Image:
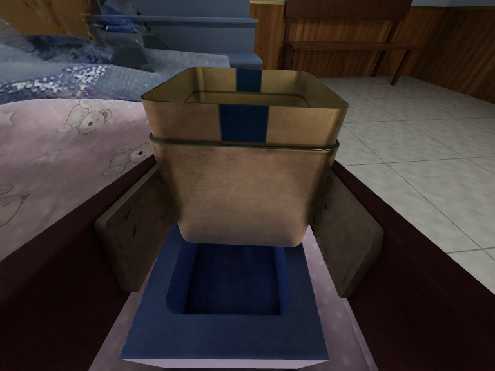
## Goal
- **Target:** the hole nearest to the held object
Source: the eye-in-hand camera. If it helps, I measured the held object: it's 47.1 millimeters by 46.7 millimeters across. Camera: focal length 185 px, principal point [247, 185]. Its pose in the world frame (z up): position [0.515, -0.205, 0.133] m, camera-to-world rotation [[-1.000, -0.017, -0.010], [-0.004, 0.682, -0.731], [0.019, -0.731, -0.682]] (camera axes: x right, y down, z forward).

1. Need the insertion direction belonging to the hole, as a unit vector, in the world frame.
[0.00, 0.00, -1.00]
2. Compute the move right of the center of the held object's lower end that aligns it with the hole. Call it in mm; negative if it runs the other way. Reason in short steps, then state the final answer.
Bottom at [244, 200], hole at [232, 252]
Gap along the axis ≈ 16.9 mm
Pushed straight in, it lands at [244, 222]
Its miss has a component of 12.5 px right
Scale that way ≈ 2.03 px/mm
Offset = 12.5 / 2.03 = 6.2 mm
So: -6.2
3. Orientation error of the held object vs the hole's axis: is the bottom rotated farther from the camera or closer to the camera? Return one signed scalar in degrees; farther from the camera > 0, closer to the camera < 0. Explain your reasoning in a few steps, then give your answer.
If it were straight, the held object would be seen about 42° from end-on
It's seen about 45° from end-on
Its rear end leans 45 - 42 = 3° farther from the camera, so its bottom points closer to the camera
So: -3
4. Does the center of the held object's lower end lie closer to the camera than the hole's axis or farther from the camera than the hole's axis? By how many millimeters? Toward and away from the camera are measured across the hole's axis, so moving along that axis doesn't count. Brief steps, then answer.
Bottom at [244, 200], hole at [232, 252]
Gap along the axis ≈ 16.9 mm
Pushed straight in, it lands at [244, 222]
Its miss has a component of 29.2 px farther from the camera
Scale that way ≈ 1.79 px/mm
Offset = 29.2 / 1.79 = 16.3 mm
So: 16.3 mm farther
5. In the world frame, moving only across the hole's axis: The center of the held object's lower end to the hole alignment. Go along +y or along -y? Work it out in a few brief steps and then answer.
Move right ≈ -6.2 mm, along [-1.00, -0.06, 0.00]
Move farther from the camera ≈ -16.3 mm, along [0.06, -1.00, 0.00]
y: -6.2 × -0.06 + -16.3 × -1.0 = 16.7 mm
So: +y
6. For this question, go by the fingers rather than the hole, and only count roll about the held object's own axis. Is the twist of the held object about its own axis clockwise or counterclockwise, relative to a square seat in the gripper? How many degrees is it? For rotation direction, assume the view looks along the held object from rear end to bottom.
1° clockwise
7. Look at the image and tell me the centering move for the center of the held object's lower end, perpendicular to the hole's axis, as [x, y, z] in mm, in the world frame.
[5.1, 16.7, 0.0]
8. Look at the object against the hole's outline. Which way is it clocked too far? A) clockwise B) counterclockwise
A
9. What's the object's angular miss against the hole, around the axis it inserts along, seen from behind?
2 degrees clockwise
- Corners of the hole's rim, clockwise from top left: [191, 210], [278, 211], [294, 315], [161, 313]
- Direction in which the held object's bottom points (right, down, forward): [-0.03, 0.76, 0.65]
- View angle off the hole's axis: 27°
